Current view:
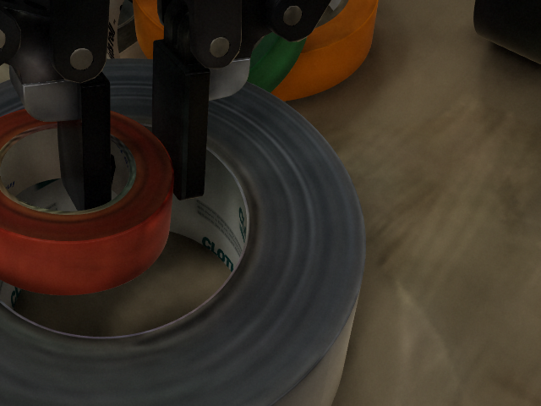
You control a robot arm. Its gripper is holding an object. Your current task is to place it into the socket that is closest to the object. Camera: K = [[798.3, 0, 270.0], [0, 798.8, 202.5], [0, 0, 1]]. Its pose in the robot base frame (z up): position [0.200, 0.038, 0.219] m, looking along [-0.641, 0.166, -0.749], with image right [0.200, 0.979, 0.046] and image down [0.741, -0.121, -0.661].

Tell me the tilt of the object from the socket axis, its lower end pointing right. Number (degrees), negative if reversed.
-9
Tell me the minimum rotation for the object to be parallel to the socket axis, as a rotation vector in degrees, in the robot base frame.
[8, 4, 0]
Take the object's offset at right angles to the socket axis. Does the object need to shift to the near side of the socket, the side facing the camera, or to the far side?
far
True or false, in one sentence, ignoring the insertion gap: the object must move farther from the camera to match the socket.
True, it must move farther from the camera.
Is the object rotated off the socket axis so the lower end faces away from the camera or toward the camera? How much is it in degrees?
toward, 4°
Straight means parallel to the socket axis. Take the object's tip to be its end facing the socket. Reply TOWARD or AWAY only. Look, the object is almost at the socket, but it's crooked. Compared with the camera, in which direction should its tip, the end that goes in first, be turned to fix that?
AWAY
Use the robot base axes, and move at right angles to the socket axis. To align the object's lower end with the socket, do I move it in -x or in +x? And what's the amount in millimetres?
-x, 3.2 mm
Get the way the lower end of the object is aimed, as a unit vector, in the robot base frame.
[0.07, -0.14, -0.99]
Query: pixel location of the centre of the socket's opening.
(112, 218)
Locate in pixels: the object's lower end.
(68, 218)
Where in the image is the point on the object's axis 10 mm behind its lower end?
(68, 191)
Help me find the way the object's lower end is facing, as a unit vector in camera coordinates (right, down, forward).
[-0.17, 0.72, 0.67]
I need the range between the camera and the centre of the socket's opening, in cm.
22.5 cm
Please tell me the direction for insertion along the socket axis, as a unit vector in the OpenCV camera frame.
[-0.05, 0.66, 0.75]
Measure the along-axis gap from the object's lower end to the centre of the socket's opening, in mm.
5.7 mm
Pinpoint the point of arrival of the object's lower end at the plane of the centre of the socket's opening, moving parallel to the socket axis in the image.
(71, 232)
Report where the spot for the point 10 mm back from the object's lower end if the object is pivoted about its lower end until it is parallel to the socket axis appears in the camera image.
(62, 193)
